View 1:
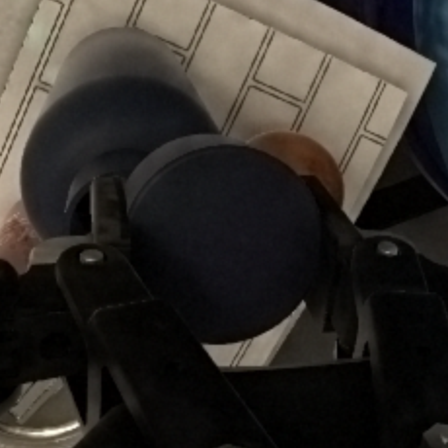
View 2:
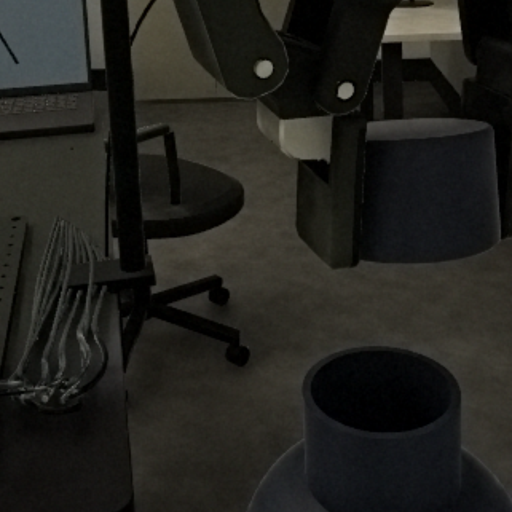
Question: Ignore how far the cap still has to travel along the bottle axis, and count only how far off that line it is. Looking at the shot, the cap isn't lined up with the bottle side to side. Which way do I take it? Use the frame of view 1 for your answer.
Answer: Left

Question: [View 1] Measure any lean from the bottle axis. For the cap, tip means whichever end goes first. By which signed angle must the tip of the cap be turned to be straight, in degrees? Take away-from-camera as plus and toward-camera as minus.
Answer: -9°

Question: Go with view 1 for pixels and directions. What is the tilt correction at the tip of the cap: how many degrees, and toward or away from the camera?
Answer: 9° toward the camera

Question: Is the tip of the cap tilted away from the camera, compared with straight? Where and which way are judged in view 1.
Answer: Yes

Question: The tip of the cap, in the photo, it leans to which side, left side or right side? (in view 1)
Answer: left

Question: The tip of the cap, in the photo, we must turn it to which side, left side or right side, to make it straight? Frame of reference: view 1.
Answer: right

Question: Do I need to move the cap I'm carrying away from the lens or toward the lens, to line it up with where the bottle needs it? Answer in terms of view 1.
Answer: I need to move it away from the lens.

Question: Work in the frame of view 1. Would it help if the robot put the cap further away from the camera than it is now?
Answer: Yes
